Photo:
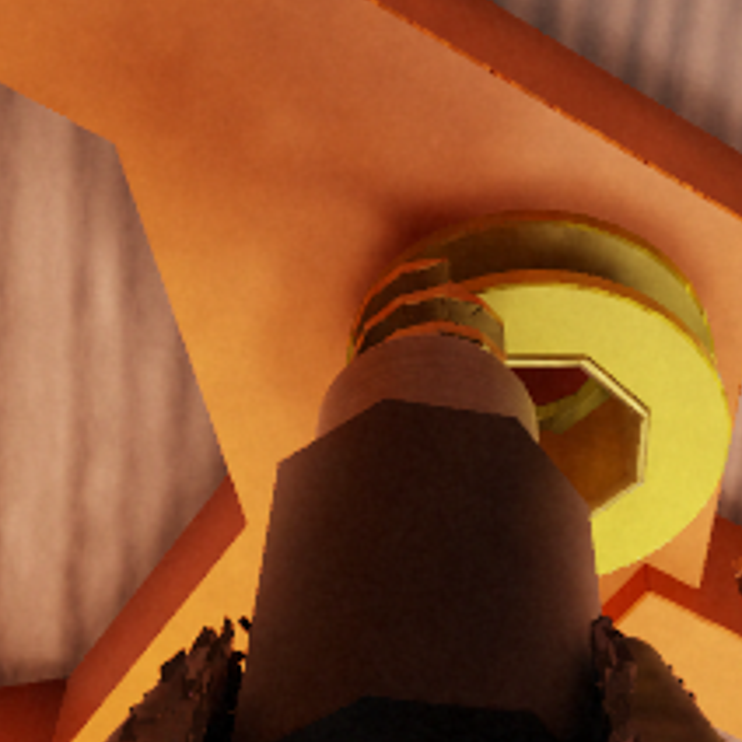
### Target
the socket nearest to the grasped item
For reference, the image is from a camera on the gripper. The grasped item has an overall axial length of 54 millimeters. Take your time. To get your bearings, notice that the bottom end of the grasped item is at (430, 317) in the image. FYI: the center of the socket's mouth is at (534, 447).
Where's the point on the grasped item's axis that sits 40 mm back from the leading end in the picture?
(420, 666)
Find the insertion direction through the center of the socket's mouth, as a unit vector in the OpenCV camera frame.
[-0.01, -0.48, 0.88]
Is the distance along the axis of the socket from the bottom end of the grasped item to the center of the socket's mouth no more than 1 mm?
Yes
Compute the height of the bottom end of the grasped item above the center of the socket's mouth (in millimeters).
0.7 mm
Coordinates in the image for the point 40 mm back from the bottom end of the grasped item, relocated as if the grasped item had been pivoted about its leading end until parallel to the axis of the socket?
(423, 717)
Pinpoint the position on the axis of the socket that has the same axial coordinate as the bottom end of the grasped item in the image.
(535, 453)
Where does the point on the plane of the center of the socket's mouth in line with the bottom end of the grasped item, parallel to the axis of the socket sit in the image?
(430, 312)
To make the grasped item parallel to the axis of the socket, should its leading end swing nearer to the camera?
Yes
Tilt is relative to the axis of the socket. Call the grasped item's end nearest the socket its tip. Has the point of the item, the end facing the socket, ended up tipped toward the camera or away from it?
Away from it
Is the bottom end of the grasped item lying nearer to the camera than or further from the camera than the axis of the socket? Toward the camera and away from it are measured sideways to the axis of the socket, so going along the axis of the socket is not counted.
Nearer
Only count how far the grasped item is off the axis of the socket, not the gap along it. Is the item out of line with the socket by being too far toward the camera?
Yes
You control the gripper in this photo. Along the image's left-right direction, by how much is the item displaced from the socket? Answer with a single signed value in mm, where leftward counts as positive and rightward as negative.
+8.4 mm
